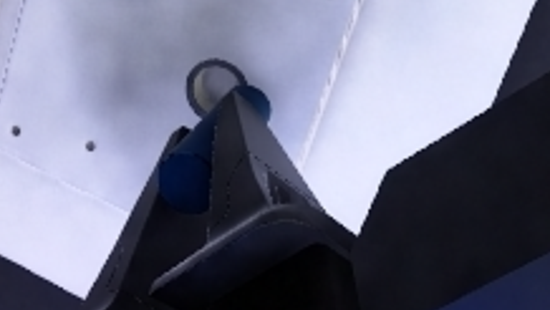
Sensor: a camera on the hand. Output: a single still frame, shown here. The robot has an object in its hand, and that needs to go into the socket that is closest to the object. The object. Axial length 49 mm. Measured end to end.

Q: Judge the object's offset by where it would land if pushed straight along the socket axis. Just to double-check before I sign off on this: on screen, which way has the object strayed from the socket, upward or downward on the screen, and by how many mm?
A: Downward, 4 mm
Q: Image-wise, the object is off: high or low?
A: Low
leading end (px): x=247, y=108
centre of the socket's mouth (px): x=217, y=92
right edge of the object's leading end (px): x=271, y=110
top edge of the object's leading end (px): x=247, y=83
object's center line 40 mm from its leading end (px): x=201, y=166
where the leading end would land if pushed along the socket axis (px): x=248, y=106
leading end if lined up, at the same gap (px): x=215, y=93
